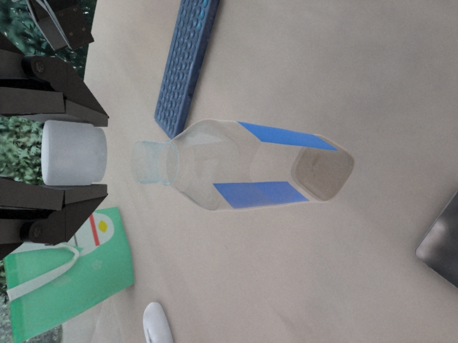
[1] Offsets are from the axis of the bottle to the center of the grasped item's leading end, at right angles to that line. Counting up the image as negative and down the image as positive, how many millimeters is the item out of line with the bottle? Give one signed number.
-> -3.3 mm

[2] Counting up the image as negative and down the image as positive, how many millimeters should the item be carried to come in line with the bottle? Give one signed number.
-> +3.3 mm

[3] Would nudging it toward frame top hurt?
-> Yes
